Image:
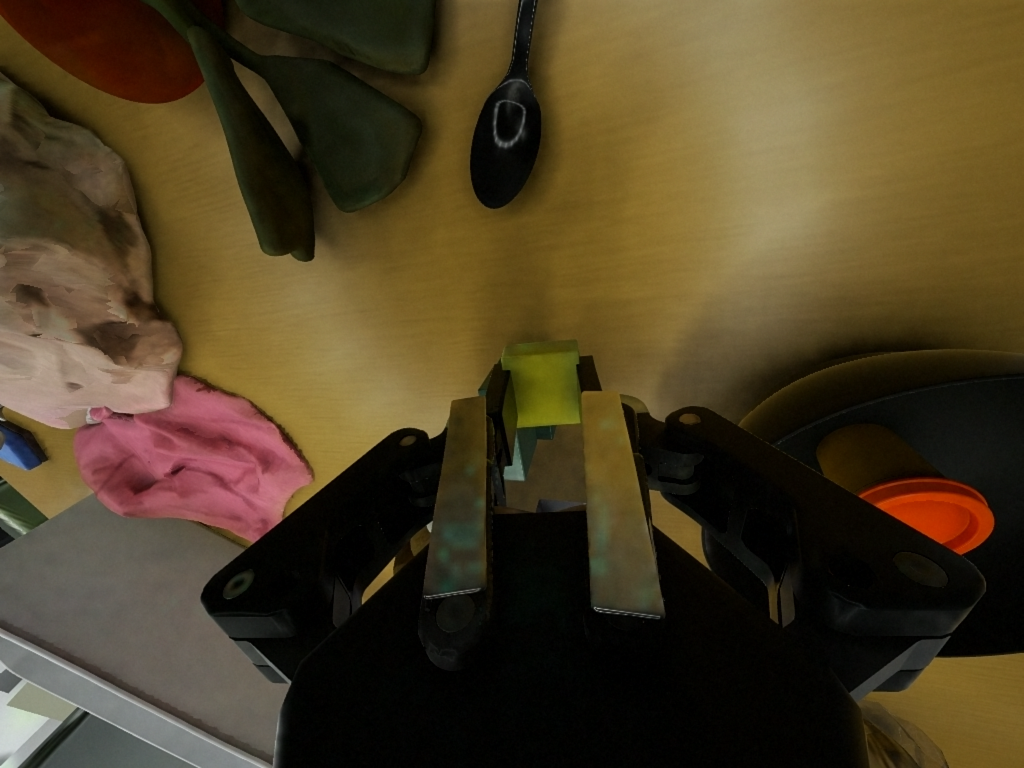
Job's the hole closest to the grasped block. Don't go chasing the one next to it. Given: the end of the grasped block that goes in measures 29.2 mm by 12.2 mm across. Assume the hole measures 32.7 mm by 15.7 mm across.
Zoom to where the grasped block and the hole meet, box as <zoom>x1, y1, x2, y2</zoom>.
<zoom>380, 310, 720, 650</zoom>
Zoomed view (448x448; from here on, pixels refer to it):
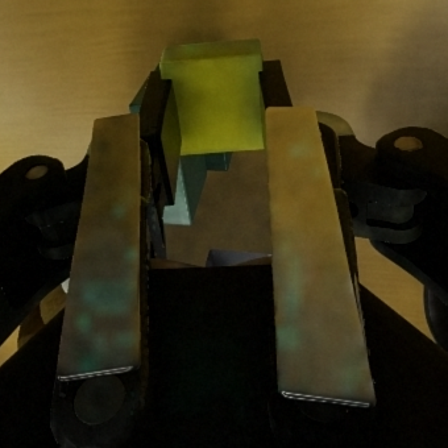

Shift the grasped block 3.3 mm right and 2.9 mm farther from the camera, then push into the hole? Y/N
No. Roll the grasped block 11° clockwise, as seen from its back end. Then make that move, and push it straight in.

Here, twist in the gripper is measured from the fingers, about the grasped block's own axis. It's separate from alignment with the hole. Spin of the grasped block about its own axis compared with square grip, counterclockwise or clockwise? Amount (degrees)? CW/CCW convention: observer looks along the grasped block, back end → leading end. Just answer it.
1° clockwise

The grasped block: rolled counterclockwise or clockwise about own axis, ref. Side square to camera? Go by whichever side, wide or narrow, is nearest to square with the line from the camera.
Clockwise

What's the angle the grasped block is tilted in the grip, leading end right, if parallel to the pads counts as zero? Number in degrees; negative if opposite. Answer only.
0
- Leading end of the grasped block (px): [220, 143]
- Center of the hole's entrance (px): [247, 267]
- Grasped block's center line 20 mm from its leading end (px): [214, 88]
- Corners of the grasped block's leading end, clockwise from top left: [178, 136], [264, 130], [267, 151], [175, 157]
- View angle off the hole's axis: 41°

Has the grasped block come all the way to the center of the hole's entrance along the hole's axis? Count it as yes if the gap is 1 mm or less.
No
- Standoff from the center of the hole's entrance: 60.7 mm
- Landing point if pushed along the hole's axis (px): [239, 274]
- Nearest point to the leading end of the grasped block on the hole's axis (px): [230, 137]
